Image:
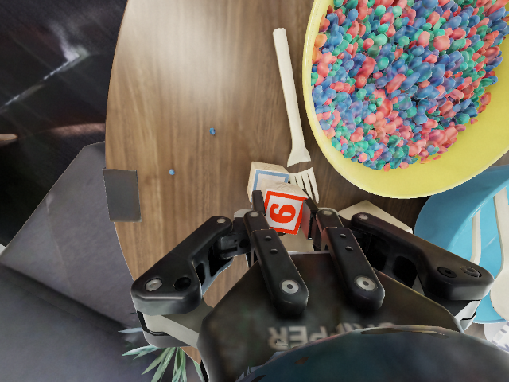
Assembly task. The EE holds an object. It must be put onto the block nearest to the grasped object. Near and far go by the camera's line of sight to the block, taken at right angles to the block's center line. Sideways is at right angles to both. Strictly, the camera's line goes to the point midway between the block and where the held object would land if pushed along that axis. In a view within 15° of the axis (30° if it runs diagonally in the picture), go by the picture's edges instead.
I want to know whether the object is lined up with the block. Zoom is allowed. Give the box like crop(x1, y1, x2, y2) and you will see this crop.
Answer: crop(220, 140, 320, 240)
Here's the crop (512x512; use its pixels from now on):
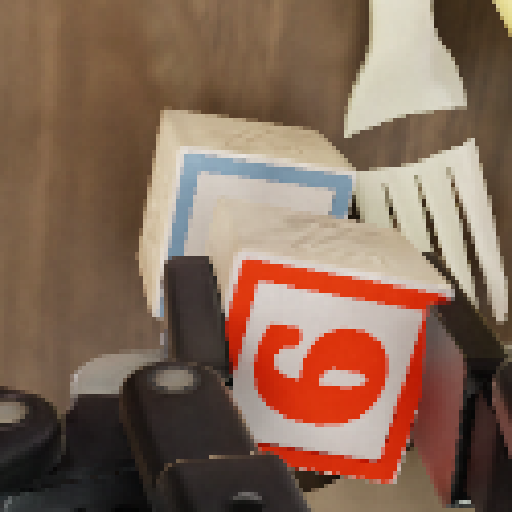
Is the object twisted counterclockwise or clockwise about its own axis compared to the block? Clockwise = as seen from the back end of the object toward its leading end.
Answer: clockwise
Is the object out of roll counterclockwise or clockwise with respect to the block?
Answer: clockwise
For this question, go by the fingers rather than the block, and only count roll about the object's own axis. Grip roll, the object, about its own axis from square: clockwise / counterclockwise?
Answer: clockwise
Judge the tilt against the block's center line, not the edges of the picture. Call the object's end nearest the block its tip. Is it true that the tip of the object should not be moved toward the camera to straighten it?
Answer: No
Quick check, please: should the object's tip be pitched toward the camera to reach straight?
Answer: Yes
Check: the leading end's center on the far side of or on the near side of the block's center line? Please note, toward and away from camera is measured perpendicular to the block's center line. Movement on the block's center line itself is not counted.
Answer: far side
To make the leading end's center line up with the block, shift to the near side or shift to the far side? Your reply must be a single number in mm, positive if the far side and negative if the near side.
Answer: -7.5
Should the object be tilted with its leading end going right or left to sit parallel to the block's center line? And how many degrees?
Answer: left, 2°
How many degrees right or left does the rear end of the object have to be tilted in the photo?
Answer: 2° right.
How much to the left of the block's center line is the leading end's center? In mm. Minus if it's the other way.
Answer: -0.3
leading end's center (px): (287, 300)
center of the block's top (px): (255, 247)
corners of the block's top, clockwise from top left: (184, 152), (356, 175), (320, 336), (155, 318)
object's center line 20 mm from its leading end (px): (309, 347)
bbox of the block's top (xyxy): [155, 152, 356, 336]
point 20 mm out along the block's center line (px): (280, 291)
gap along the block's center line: 7.7 mm
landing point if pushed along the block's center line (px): (277, 283)
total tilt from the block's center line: 4°
